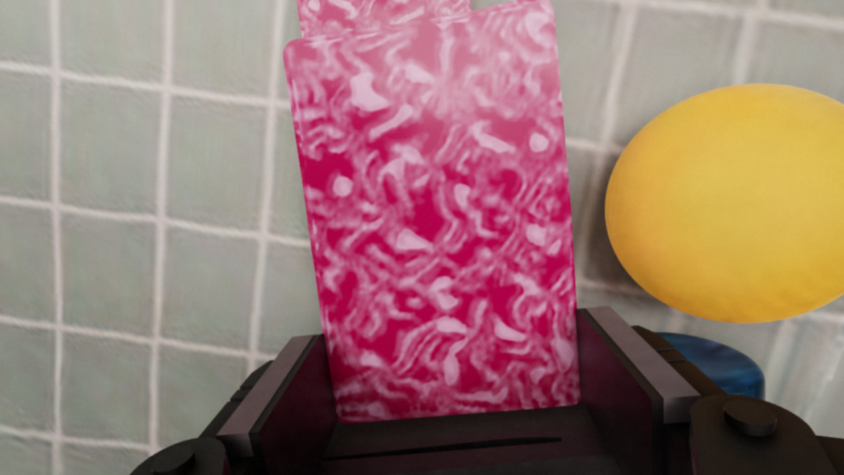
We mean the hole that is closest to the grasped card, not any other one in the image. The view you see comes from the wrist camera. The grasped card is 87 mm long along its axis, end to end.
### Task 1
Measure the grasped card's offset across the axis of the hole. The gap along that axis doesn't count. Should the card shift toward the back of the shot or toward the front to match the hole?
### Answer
Toward the front
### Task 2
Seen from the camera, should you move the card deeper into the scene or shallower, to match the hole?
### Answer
Shallower
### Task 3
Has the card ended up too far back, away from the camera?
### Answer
Yes
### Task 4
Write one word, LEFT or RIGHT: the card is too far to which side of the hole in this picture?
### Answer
RIGHT
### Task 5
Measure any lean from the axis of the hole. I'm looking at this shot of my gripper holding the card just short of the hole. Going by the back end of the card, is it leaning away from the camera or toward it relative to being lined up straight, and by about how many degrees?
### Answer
Away from the camera, 2°
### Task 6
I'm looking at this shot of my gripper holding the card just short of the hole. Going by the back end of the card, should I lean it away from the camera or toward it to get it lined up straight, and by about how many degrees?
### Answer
Toward the camera, 2°
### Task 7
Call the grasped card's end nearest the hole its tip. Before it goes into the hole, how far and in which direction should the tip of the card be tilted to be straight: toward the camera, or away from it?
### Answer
2° away from the camera
